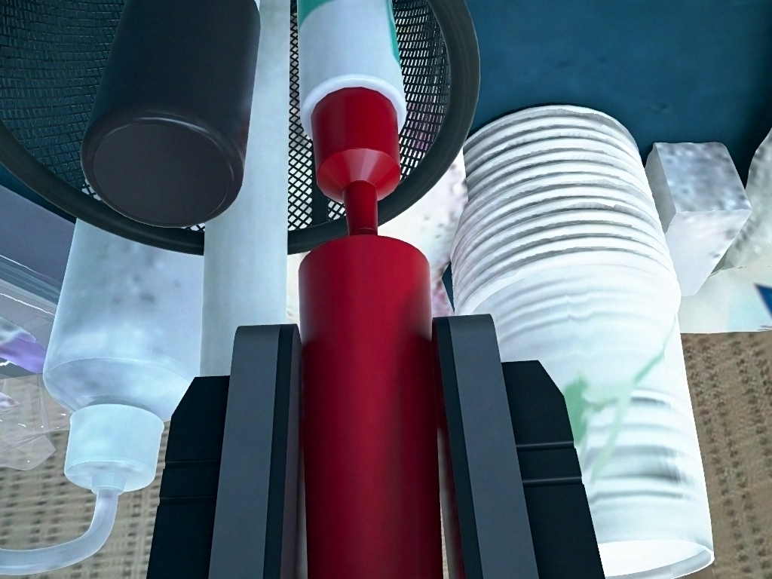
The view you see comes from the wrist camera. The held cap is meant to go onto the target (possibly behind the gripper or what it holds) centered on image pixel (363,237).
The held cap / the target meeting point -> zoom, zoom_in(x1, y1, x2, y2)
zoom_in(220, 170, 540, 490)
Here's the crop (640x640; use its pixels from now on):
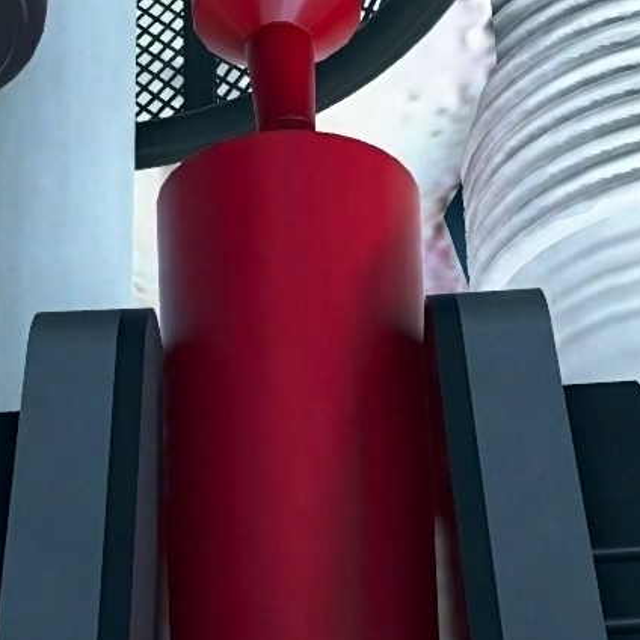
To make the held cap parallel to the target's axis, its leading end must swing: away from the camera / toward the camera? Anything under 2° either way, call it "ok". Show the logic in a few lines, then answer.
Leading end at (288, 203)
20 mm back along its center line: (298, 482)
If it were straight, that would be at (298, 476)
The difference has a component of 6.3 px away from the camera
At about 7.24 px/mm, that's 6.3 / 7.24 = 0.9 mm
Its tail end leans asin(0.9 / 20) = 3° that way, so its leading end points toward the camera
Answer: Away
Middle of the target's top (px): (286, 135)
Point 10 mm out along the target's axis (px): (290, 256)
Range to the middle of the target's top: 11.0 cm
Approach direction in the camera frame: [-0.04, -0.83, 0.56]
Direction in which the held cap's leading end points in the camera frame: [-0.04, -0.85, 0.52]
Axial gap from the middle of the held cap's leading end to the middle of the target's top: 5.7 mm
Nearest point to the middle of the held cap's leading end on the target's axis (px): (289, 202)
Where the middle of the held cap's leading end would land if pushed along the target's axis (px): (286, 136)
